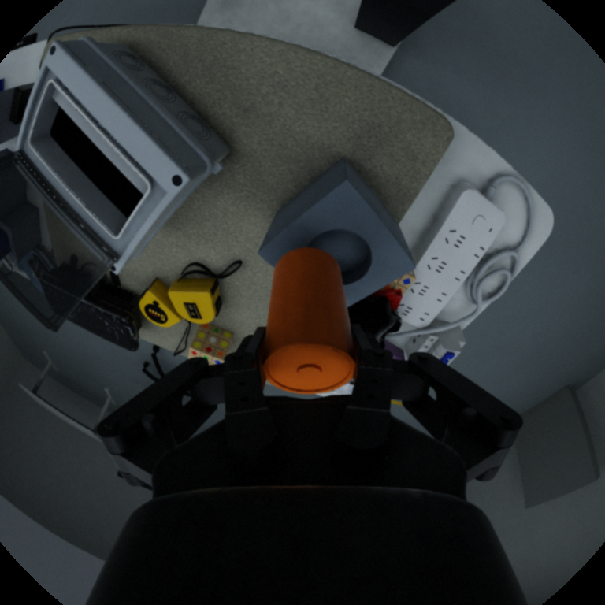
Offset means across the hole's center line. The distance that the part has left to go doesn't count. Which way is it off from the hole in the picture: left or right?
Left
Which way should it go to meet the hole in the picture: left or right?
Right
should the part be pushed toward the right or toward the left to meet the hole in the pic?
toward the right
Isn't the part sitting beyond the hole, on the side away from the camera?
Yes
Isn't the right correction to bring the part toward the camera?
Yes
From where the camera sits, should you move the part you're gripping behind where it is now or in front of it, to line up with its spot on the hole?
In front
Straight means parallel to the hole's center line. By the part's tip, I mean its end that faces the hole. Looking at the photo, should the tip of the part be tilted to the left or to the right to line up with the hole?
To the right.
